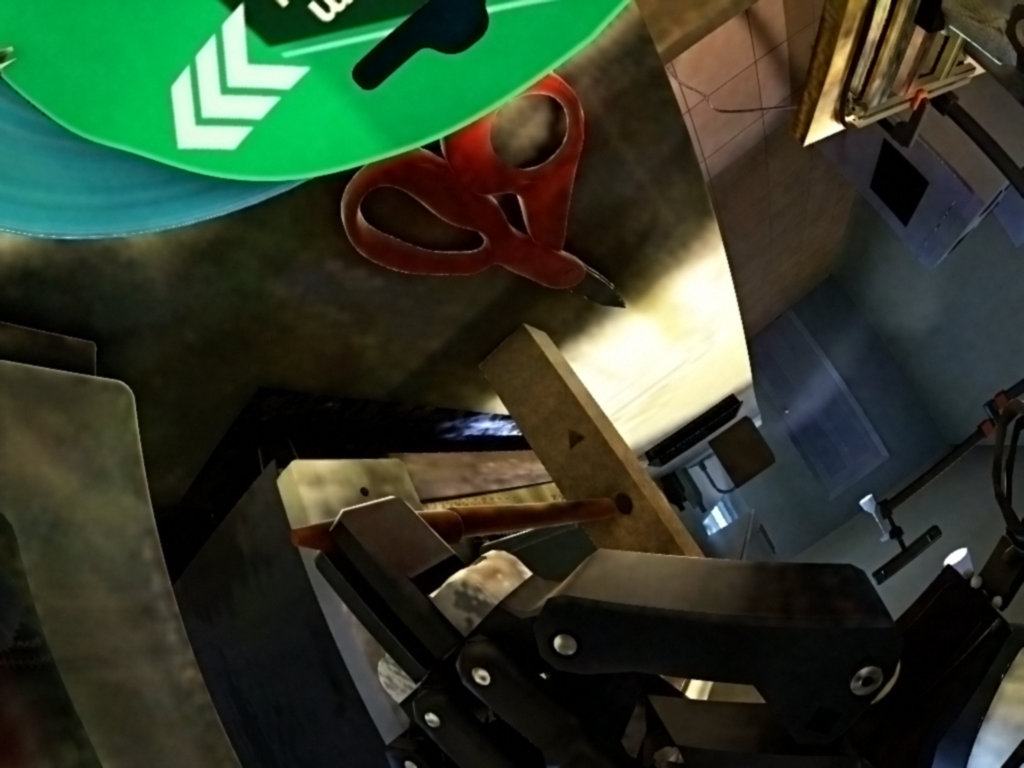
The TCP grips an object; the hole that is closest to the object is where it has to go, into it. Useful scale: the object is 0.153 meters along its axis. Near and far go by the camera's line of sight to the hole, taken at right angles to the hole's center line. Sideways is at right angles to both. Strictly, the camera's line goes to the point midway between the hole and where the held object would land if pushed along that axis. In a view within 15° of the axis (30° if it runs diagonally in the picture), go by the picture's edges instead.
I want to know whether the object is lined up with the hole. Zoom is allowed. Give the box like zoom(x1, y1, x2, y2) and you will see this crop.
zoom(550, 460, 650, 560)
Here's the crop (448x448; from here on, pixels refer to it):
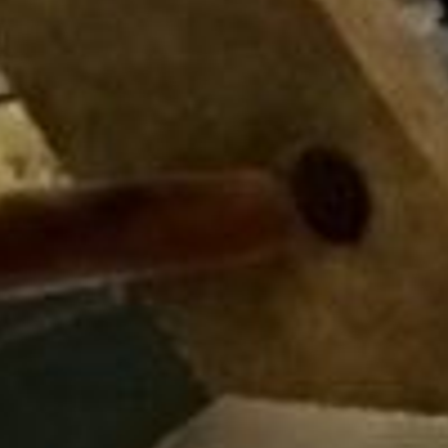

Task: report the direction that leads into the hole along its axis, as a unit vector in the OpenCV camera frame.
[0.51, 0.10, 0.86]

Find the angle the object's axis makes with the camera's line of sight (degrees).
25 degrees

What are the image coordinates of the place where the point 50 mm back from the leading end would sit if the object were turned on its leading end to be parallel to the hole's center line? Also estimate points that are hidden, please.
(61, 295)

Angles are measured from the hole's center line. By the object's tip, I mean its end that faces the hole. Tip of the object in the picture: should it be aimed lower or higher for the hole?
higher

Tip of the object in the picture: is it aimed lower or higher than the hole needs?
lower

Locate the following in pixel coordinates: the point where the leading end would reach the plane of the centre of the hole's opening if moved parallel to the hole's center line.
(271, 211)

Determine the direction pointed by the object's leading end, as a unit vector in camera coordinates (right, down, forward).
[0.59, 0.17, 0.79]

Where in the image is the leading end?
(262, 214)

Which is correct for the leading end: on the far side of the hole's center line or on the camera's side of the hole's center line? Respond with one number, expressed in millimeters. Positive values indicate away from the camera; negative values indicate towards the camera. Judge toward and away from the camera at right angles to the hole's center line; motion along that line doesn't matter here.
4.7

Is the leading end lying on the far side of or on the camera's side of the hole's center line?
far side

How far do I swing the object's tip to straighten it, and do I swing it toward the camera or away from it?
4°, away from the camera

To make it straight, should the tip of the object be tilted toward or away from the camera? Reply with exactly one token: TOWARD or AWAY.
AWAY

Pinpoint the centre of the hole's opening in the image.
(314, 202)
